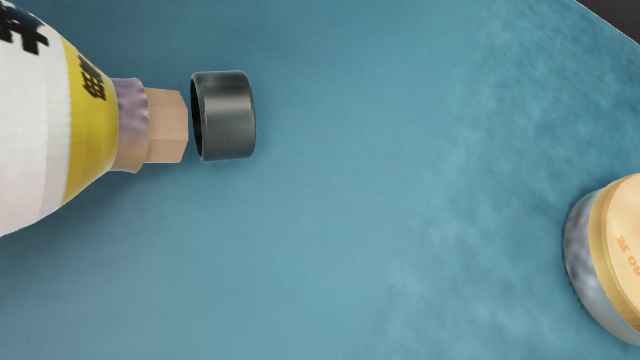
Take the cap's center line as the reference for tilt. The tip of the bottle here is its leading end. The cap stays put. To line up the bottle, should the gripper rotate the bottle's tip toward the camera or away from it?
Rotate the tip 18° toward the camera.
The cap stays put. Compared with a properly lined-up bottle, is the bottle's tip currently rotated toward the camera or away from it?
The tip is rotated 18° away from the camera.
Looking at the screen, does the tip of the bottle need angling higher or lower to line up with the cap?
Higher
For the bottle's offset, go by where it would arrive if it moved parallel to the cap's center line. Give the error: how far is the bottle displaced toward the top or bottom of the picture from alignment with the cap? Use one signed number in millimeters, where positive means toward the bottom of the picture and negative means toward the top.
+2.5 mm
